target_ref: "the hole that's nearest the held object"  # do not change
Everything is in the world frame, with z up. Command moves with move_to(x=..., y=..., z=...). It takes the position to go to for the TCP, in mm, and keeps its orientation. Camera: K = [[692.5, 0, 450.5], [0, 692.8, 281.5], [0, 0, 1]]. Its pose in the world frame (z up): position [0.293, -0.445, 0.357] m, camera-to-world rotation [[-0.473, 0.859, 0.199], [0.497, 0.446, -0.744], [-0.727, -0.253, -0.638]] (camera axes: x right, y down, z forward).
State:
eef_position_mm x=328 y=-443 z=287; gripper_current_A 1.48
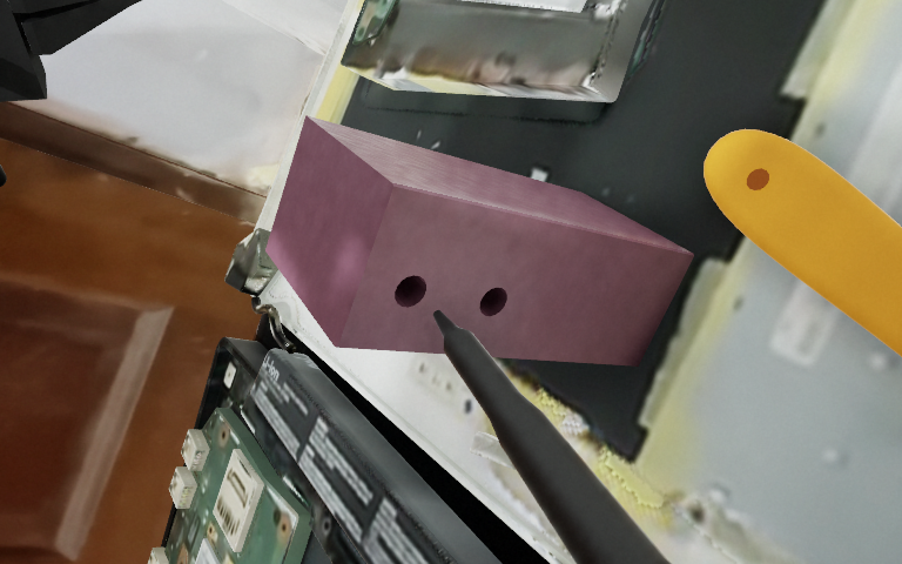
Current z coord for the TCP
287 mm
